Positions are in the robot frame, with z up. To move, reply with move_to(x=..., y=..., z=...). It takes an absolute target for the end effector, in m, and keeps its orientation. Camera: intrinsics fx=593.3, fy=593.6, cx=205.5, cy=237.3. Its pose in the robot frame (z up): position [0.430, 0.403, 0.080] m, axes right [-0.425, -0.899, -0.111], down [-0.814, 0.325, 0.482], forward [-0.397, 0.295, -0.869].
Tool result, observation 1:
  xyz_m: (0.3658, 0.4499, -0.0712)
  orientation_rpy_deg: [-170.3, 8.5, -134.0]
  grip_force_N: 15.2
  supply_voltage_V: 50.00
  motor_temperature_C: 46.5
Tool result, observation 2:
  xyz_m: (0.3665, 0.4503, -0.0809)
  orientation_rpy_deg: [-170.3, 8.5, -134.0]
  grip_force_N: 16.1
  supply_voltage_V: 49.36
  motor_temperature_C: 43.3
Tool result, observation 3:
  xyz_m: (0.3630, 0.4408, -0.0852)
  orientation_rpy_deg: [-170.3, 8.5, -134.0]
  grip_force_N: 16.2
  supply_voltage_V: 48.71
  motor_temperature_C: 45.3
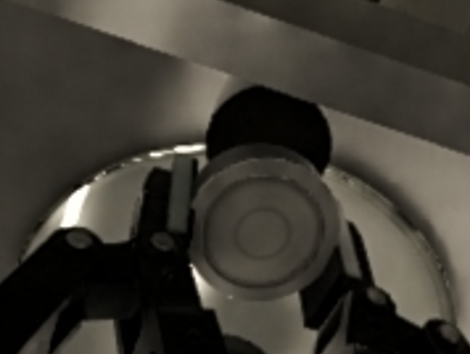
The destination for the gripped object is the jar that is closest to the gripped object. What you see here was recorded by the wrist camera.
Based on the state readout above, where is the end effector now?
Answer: (0.3630, 0.4408, -0.0852)
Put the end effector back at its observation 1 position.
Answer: move_to(x=0.3658, y=0.4499, z=-0.0712)
